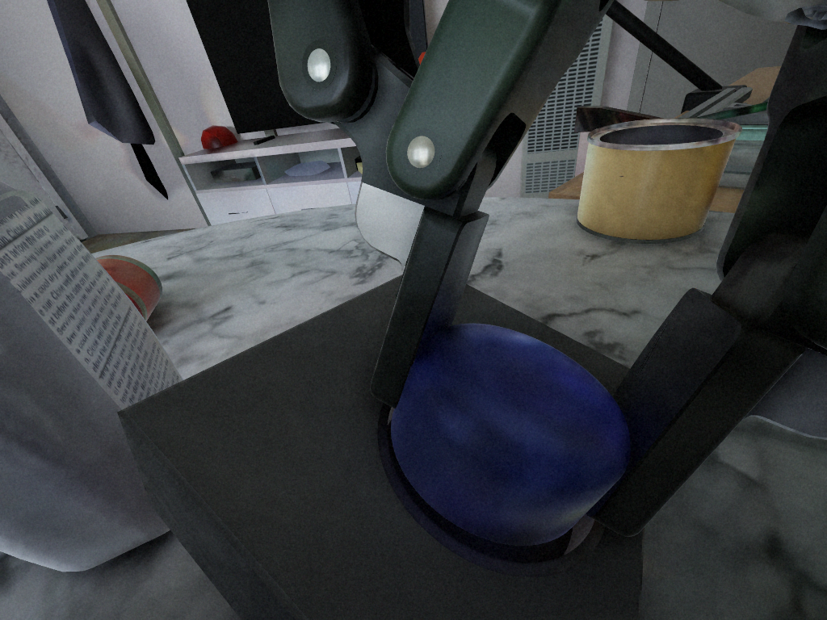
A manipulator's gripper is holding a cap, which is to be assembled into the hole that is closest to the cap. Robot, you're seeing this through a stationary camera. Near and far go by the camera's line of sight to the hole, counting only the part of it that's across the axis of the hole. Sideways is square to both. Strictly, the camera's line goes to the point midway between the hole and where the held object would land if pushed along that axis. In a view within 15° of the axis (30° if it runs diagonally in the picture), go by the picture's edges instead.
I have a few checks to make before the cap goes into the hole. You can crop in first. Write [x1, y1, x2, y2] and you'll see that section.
[220, 130, 710, 620]
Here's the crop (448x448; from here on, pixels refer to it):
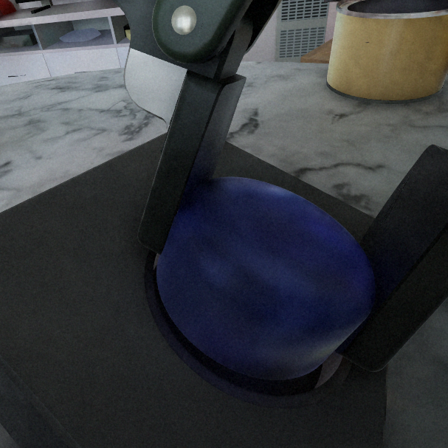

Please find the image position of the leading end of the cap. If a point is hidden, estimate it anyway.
[244, 284]

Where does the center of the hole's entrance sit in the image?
[248, 283]

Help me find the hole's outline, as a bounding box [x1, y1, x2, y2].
[153, 215, 345, 395]

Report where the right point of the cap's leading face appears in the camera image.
[334, 344]

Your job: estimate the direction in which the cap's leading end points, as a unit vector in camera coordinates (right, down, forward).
[-0.25, 0.85, 0.47]

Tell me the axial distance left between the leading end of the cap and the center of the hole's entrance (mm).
3 mm

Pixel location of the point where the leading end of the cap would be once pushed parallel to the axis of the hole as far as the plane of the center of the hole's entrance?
[239, 293]

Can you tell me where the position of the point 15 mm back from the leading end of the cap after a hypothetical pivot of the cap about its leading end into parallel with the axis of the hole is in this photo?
[271, 237]

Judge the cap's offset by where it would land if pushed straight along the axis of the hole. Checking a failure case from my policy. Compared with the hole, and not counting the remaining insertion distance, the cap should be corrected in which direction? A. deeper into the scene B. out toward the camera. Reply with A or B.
A

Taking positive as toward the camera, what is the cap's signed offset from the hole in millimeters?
+4 mm

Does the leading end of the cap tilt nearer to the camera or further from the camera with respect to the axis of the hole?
Nearer
